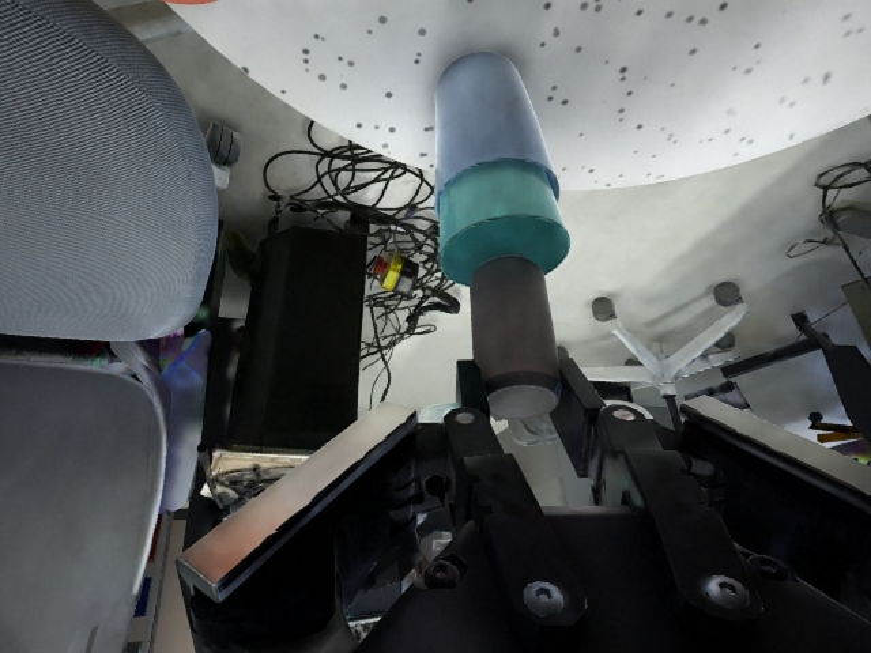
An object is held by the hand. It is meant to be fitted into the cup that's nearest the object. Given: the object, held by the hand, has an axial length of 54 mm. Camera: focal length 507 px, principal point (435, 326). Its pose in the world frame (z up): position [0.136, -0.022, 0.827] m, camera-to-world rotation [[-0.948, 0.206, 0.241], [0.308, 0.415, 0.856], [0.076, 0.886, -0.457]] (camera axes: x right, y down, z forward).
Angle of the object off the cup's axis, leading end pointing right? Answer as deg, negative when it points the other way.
+2
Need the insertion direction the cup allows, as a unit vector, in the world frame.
[0.00, 0.00, -1.00]
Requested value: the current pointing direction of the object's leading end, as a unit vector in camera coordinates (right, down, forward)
[0.00, -0.80, 0.60]
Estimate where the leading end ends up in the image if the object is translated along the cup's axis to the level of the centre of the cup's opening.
(504, 265)
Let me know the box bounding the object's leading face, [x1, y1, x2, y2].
[472, 251, 539, 296]
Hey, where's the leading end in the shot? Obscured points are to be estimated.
(506, 275)
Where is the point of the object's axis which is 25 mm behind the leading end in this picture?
(511, 329)
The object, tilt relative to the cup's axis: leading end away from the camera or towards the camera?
away
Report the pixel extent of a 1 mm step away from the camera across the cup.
1.5
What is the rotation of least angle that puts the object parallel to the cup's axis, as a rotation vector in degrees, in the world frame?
[-10, -1, 0]
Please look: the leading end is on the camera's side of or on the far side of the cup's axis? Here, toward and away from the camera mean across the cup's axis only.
far side
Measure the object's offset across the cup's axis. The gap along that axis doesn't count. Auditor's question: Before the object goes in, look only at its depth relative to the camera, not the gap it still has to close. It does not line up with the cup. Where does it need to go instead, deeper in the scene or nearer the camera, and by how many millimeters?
Nearer the camera, 6.4 mm
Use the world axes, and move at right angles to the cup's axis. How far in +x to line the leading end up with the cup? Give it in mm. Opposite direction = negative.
-1.1
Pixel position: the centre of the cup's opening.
(504, 256)
